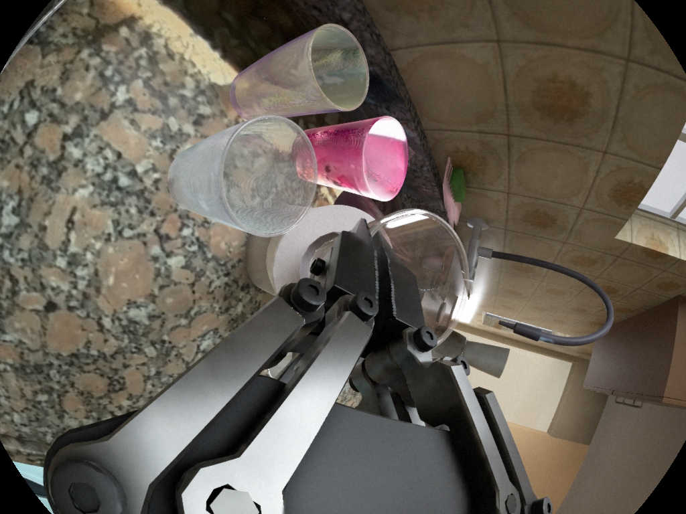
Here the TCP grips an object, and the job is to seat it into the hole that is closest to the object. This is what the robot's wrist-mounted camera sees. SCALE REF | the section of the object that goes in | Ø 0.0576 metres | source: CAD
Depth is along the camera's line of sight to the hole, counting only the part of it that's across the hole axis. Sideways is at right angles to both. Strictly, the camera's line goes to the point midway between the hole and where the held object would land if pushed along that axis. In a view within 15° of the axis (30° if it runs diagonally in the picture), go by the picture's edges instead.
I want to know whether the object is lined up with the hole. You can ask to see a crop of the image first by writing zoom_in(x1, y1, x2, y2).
zoom_in(260, 160, 470, 370)
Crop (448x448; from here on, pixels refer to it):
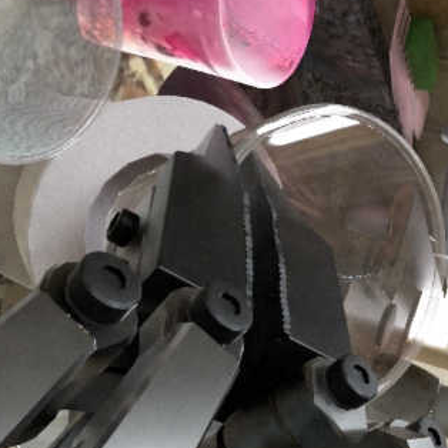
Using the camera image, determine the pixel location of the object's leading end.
(171, 240)
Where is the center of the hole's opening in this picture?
(166, 236)
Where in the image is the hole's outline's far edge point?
(232, 270)
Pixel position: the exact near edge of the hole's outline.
(94, 198)
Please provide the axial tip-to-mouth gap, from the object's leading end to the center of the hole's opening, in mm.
4.4 mm
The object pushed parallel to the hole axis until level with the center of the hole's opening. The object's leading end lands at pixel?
(167, 238)
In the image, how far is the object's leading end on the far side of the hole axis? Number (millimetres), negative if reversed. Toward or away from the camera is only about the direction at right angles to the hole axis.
0.4
